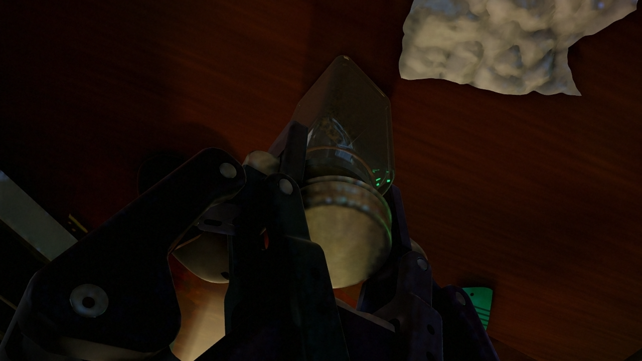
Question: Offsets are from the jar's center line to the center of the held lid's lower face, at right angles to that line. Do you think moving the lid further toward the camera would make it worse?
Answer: No
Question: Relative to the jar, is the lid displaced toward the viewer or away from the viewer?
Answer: Away from the viewer
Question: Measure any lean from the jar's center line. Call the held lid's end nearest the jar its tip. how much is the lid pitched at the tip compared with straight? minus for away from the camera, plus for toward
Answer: +5°
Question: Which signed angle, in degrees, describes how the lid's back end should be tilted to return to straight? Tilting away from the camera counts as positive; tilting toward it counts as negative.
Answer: -5°
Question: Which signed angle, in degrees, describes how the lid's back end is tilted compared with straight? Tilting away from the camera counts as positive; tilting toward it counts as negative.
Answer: +5°
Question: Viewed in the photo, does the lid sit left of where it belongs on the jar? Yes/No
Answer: No
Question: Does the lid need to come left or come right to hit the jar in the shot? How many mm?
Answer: Left, 3.8 mm
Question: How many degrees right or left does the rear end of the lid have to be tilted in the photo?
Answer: 4° left.
